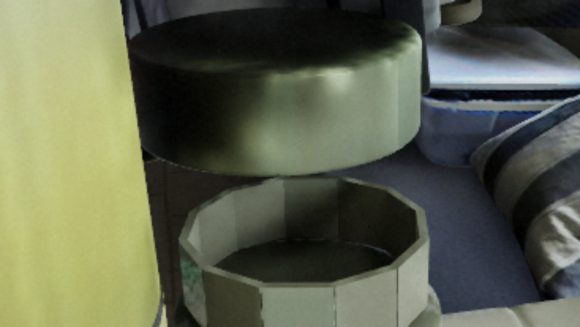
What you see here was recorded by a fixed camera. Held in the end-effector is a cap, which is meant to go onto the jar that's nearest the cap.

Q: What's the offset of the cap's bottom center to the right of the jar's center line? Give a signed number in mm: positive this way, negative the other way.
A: -3.3
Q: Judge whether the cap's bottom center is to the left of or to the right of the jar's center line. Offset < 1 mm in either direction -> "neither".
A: left
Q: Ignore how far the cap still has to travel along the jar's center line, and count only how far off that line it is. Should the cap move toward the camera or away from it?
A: toward
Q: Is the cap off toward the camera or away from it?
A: away
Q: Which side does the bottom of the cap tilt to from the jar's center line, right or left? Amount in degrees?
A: 0°
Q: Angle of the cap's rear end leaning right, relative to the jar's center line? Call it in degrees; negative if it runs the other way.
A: 0
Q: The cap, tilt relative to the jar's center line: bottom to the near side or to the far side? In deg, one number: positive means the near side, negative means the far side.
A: 1
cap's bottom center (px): (278, 125)
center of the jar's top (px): (303, 224)
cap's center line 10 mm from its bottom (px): (275, 63)
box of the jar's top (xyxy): [180, 175, 429, 288]
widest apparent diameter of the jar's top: 249 px
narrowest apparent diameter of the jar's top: 113 px
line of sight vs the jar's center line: 63°
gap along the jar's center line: 13.3 mm
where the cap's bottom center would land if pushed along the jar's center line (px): (281, 201)
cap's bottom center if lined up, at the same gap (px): (300, 144)
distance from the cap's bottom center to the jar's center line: 9.2 mm
